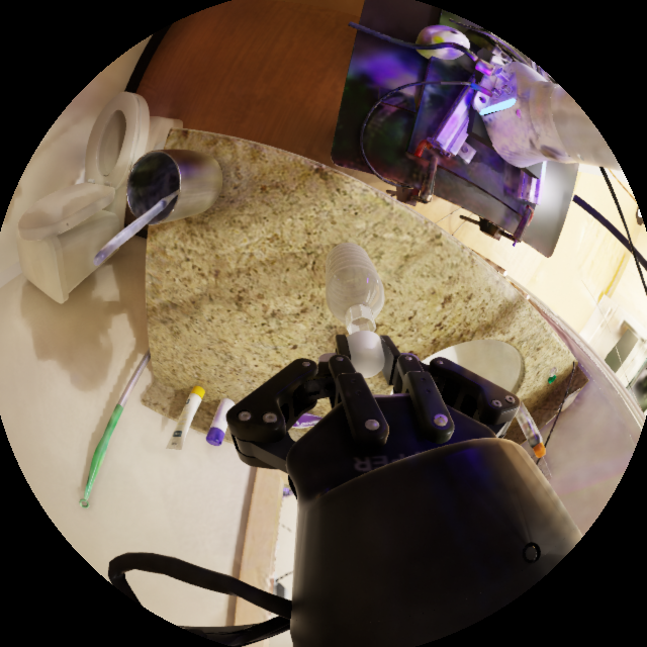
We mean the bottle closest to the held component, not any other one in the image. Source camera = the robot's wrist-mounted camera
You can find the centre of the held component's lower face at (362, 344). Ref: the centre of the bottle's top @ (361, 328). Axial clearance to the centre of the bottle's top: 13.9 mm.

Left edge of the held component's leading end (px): (343, 347)
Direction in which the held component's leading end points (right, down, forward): [-0.01, -0.64, 0.76]
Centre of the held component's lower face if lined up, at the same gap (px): (363, 339)
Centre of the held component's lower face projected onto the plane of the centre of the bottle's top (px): (360, 333)

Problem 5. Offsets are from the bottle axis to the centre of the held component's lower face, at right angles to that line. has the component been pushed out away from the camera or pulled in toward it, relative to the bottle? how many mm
pushed out away from the camera, 4.5 mm

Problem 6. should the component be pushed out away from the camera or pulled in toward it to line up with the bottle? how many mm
pulled in toward the camera, 4.5 mm

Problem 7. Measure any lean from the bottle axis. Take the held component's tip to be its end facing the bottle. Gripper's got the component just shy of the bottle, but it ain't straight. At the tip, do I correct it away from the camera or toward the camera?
Away
